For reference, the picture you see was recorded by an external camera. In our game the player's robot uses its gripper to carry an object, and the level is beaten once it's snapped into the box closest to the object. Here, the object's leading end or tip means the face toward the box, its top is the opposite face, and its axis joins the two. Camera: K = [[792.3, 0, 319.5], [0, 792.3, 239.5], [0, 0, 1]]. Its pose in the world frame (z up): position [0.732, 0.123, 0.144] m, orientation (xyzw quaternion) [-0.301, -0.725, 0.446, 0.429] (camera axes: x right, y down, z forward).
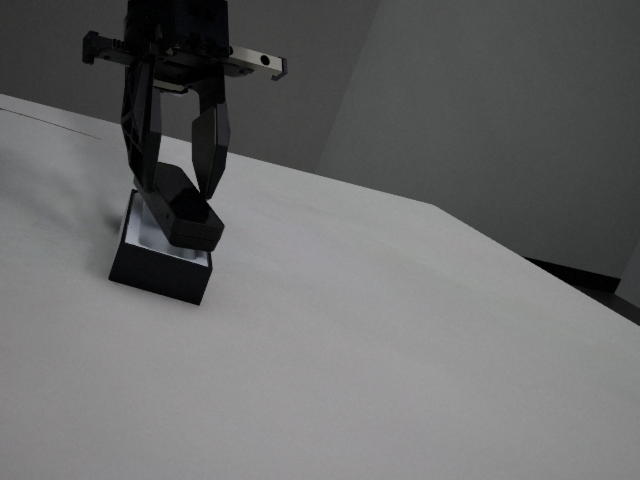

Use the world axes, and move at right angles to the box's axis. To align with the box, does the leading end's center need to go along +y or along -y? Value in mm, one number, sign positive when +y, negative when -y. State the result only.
+0.2
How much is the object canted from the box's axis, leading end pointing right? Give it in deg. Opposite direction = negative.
+1
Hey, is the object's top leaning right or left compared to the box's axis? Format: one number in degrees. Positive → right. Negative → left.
-1
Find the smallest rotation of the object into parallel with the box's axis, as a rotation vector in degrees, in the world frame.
[2, -4, 0]
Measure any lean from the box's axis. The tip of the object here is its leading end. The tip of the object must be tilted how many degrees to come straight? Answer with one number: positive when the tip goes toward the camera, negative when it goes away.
+4°
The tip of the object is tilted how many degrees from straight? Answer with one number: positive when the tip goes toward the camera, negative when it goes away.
-4°
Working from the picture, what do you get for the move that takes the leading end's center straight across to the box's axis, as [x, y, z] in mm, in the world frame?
[-0.6, 0.2, 0.0]
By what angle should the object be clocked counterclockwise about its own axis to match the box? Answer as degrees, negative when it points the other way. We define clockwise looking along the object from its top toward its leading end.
-18
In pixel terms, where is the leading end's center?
x=170, y=216
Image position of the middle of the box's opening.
x=168, y=224
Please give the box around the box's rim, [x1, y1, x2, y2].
[135, 196, 199, 259]
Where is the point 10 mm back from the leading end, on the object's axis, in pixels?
x=176, y=199
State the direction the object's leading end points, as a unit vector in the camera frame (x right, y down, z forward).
[-0.35, 0.89, 0.30]
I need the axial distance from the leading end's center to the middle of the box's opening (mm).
5.2
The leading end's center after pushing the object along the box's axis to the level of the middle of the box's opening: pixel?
x=167, y=224
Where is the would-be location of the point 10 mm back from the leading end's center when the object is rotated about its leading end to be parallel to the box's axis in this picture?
x=176, y=199
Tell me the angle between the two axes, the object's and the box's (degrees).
4
